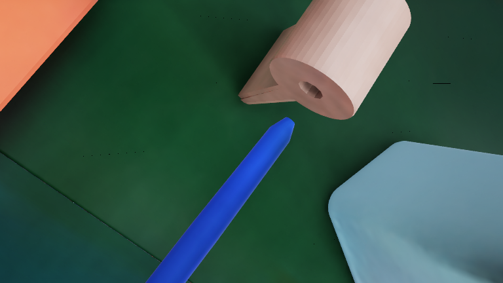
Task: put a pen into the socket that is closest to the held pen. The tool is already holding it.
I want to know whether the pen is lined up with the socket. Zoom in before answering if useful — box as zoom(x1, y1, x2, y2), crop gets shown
zoom(190, 30, 380, 220)
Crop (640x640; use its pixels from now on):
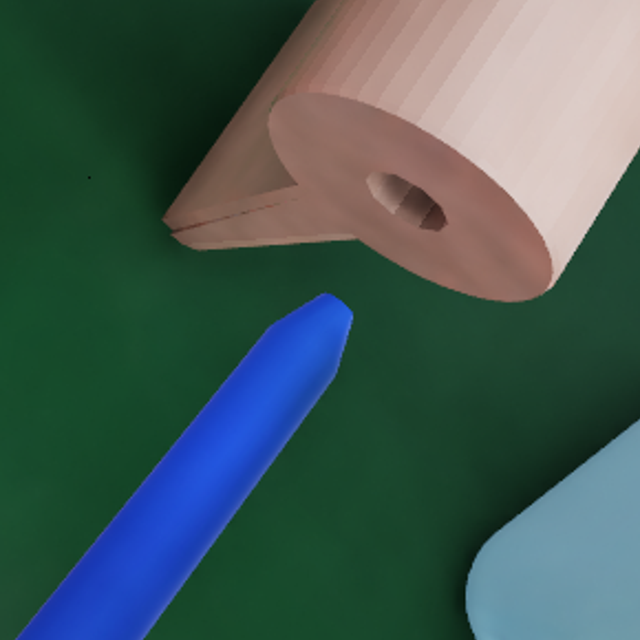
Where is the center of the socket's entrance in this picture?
(406, 201)
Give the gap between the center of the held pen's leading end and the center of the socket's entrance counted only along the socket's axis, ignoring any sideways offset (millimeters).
10.0
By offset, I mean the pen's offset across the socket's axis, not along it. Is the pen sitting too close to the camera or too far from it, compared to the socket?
Too far
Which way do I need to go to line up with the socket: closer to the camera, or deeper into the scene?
Closer to the camera.
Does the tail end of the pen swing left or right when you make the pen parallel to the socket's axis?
Right
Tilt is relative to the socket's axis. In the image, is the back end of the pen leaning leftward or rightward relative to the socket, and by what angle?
Leftward, 4°
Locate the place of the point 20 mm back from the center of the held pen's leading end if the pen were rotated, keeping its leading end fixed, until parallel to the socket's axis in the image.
(200, 512)
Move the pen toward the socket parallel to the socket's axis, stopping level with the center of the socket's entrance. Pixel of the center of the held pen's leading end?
(401, 208)
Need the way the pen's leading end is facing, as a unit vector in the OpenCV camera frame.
[0.60, -0.76, 0.26]
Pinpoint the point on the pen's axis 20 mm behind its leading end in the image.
(187, 500)
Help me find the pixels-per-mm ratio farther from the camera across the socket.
4.8
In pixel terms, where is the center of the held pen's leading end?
(336, 306)
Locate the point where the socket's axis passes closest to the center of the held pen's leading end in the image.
(341, 300)
